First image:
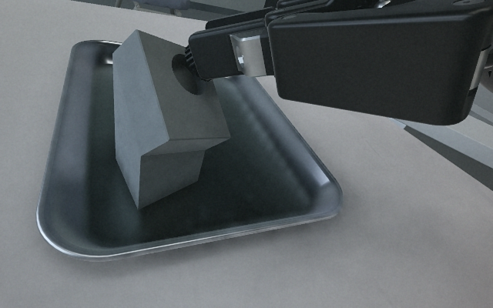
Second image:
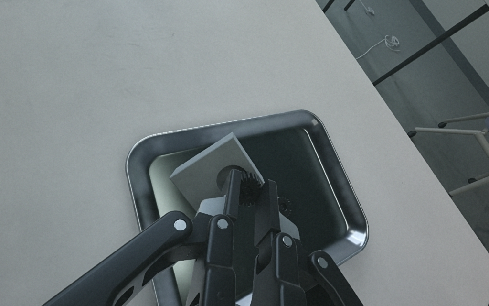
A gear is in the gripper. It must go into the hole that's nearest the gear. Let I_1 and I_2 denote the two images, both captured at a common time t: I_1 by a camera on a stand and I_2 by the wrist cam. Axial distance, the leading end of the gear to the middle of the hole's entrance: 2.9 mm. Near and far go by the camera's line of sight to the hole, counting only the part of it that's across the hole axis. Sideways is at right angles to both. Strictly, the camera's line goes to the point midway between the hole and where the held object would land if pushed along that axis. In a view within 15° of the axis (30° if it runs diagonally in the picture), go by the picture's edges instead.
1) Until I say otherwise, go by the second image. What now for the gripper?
Swing the gear's back end 2 deg towards the camera, pivoting on its leading end. Move the gear 0.86 cm left and 0.31 cm towards the camera. Then slide it straight in.
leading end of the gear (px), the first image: (199, 63)
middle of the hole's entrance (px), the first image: (190, 74)
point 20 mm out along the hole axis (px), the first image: (217, 55)
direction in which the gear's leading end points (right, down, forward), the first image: [-0.81, 0.31, 0.50]
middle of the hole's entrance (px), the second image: (232, 180)
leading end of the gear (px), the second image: (245, 184)
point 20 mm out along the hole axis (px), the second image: (233, 192)
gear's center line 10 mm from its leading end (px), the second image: (246, 191)
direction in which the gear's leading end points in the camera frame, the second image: [-0.08, -0.30, 0.95]
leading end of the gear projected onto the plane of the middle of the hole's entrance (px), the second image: (245, 183)
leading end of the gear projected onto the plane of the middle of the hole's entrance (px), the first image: (195, 66)
